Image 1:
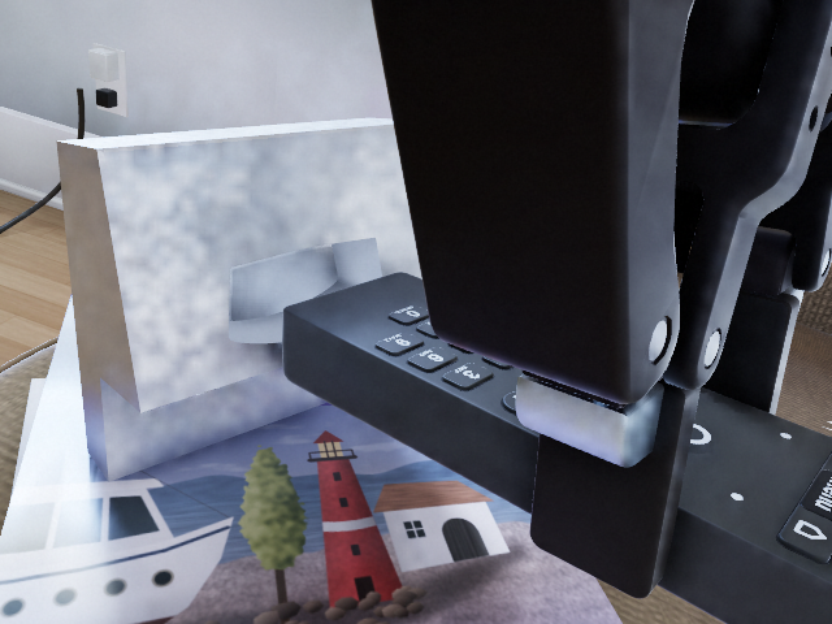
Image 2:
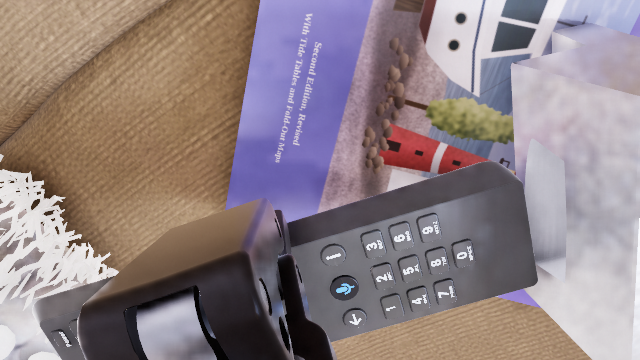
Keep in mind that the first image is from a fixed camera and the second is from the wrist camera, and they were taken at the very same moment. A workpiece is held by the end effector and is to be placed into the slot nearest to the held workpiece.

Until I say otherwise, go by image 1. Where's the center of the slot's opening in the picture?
x=311, y=292
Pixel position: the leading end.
x=342, y=324
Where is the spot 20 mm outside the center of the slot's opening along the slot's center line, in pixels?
x=357, y=310
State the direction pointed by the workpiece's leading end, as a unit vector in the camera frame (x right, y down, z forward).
[-0.74, -0.30, 0.60]
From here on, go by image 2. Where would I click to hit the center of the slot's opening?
x=544, y=211
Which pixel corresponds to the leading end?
x=520, y=219
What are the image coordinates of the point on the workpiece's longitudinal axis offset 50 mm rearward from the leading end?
x=386, y=258
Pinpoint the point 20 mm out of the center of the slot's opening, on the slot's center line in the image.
x=488, y=225
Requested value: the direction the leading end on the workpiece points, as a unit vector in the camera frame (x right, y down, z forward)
[0.95, -0.29, -0.06]
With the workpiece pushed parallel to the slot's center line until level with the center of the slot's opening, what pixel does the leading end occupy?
x=529, y=216
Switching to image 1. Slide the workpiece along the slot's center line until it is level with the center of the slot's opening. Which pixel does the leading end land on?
x=334, y=321
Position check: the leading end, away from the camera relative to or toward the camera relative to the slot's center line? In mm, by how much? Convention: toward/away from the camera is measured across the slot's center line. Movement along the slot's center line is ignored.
away, 10.7 mm
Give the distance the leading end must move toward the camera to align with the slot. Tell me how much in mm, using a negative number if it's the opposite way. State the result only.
10.7
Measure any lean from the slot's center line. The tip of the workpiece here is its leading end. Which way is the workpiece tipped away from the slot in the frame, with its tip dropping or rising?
rising
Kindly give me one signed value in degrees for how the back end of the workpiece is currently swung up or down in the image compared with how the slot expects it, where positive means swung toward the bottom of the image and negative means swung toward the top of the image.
+2°
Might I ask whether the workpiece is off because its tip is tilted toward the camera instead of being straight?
Yes
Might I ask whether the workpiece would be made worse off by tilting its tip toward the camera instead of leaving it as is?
Yes
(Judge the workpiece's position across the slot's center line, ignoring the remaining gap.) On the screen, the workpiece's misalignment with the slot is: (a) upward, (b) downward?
(b) downward
